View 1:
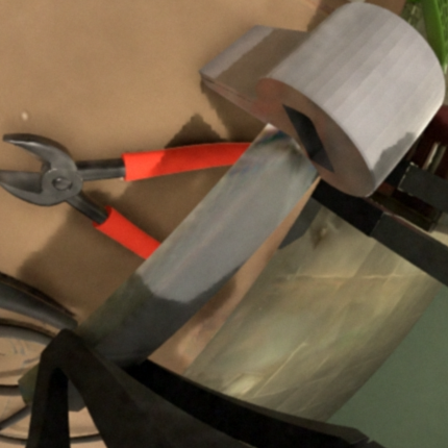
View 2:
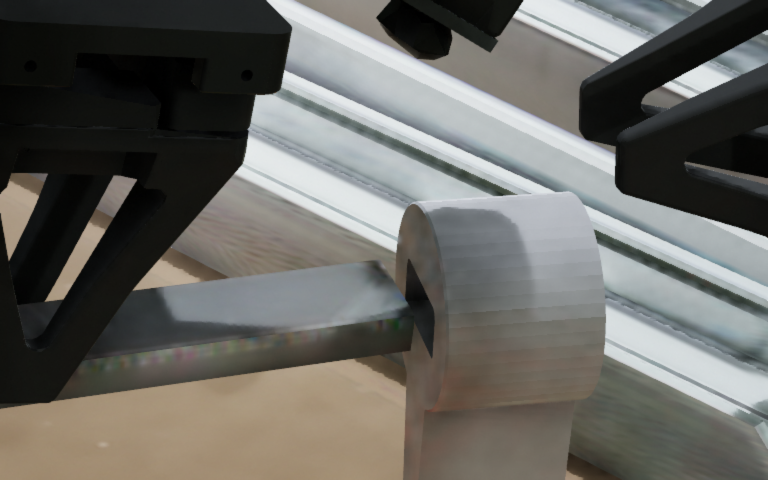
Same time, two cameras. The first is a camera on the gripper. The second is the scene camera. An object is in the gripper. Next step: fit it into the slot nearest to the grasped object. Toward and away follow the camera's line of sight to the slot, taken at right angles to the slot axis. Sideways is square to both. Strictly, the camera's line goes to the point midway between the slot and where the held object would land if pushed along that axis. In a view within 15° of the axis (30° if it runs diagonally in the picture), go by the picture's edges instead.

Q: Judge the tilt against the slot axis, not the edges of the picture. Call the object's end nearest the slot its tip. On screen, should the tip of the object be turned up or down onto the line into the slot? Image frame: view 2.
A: down

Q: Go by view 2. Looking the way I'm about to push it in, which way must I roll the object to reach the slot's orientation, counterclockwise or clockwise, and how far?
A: Counterclockwise, 5.8°.

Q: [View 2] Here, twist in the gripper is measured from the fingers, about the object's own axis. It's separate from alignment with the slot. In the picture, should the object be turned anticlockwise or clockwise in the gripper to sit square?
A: anticlockwise

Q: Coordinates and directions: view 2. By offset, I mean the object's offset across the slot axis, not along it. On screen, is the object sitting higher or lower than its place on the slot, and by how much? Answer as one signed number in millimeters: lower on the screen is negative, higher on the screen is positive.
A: +1 mm

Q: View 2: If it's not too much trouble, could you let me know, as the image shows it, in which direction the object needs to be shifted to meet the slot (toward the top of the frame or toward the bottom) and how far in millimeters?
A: Toward the bottom of the frame, 1 mm

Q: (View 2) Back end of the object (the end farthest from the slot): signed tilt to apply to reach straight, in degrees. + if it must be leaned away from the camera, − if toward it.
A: 8.8°

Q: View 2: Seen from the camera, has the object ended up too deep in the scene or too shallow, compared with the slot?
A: Too deep
